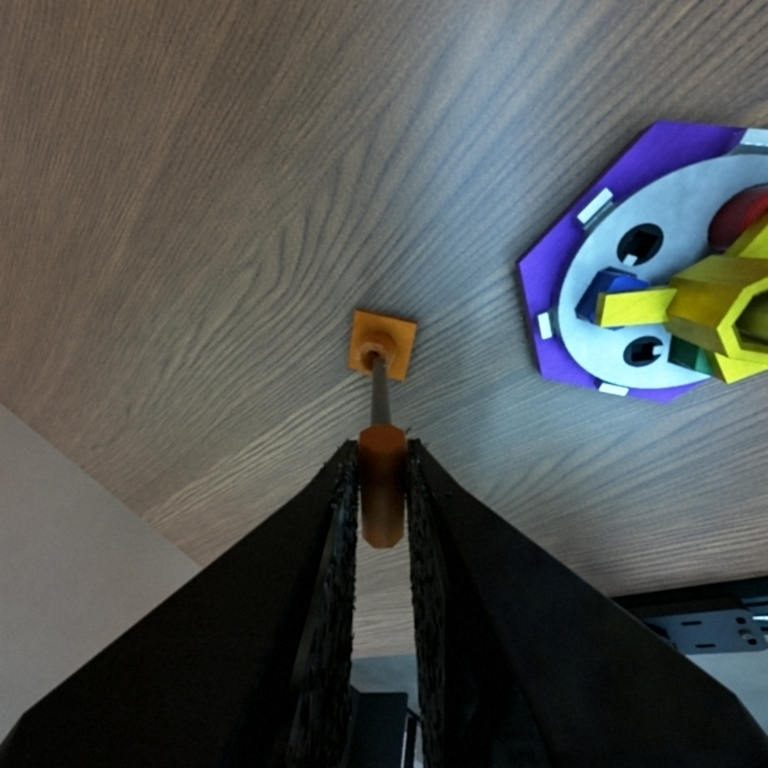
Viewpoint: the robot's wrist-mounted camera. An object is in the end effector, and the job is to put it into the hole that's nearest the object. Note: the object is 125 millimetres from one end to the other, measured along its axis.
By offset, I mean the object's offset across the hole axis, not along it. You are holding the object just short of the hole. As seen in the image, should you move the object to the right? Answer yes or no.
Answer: No
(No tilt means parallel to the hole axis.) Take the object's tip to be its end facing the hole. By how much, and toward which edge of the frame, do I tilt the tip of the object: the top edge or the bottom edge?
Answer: 3° toward the top edge
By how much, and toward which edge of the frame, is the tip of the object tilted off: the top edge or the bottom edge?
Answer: 3° toward the bottom edge
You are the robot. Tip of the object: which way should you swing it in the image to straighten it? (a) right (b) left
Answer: a
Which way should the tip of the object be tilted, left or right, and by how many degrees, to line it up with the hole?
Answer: Right, 13 degrees
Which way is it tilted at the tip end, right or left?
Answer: left
